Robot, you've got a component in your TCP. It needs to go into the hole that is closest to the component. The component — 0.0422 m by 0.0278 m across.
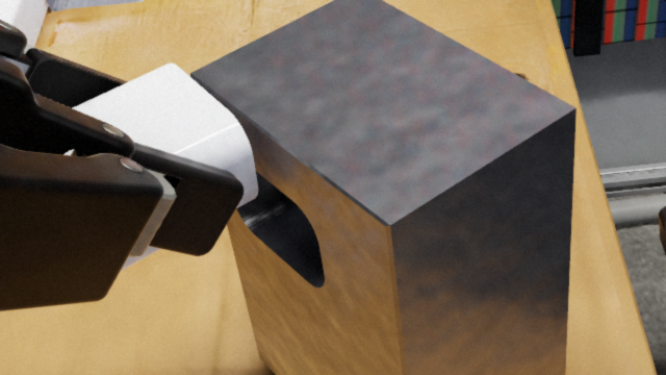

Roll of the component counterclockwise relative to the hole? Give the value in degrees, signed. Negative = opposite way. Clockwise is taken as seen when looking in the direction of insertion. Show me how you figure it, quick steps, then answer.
Across its leading end, its midline runs from (203,87) to (219,169)
Matched to the hole, that would run from (202,85) to (221,170)
So it's rolled about 3° clockwise
Answer: -3
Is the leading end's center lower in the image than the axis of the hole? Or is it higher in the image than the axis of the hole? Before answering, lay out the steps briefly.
Leading end at (212,129), hole at (272,219)
Gap along the axis ≈ 4.1 mm
Pushed straight in, it lands at (224,122)
Its miss has a component of 107.4 px toward the top of the picture
Scale that way ≈ 3.79 px/mm
Offset = 107.4 / 3.79 = 28.3 mm
Answer: Higher
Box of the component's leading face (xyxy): [167, 62, 259, 198]
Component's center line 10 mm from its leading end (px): (179,146)
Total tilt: 1 deg
